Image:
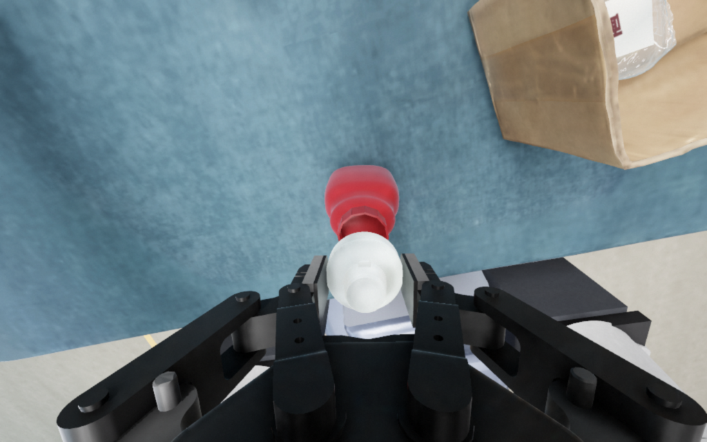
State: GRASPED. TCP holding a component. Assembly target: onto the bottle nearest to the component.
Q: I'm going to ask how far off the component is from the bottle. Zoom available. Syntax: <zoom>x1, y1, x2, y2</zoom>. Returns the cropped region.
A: <zoom>260, 170, 440, 350</zoom>
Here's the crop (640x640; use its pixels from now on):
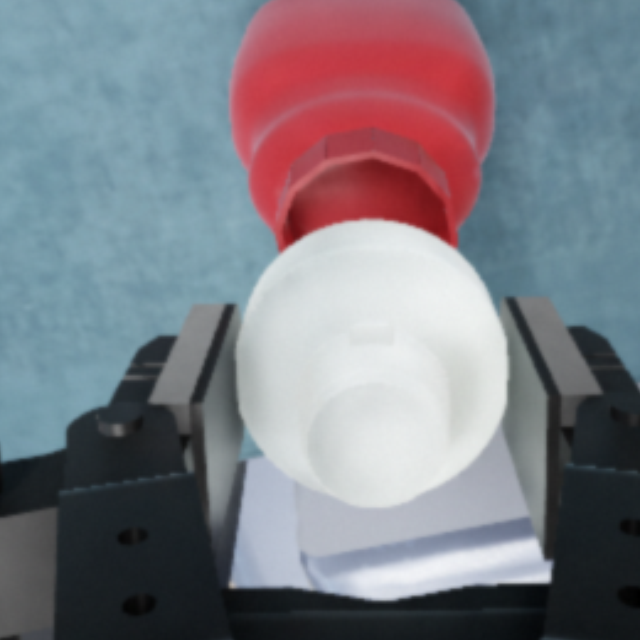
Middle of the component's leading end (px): [369, 341]
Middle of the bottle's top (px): [366, 236]
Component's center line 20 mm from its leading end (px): [372, 393]
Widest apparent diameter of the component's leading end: 255 px
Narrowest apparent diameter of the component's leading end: 236 px
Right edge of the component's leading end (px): [497, 336]
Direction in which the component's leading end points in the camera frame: [0.02, -0.23, 0.97]
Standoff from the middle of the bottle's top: 3.42 cm

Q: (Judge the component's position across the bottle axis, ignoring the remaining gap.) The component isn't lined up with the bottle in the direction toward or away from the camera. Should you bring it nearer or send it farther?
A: Nearer

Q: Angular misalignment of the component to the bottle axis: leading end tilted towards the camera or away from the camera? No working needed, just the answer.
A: Away

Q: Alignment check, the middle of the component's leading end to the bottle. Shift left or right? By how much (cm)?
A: 0.01 cm right
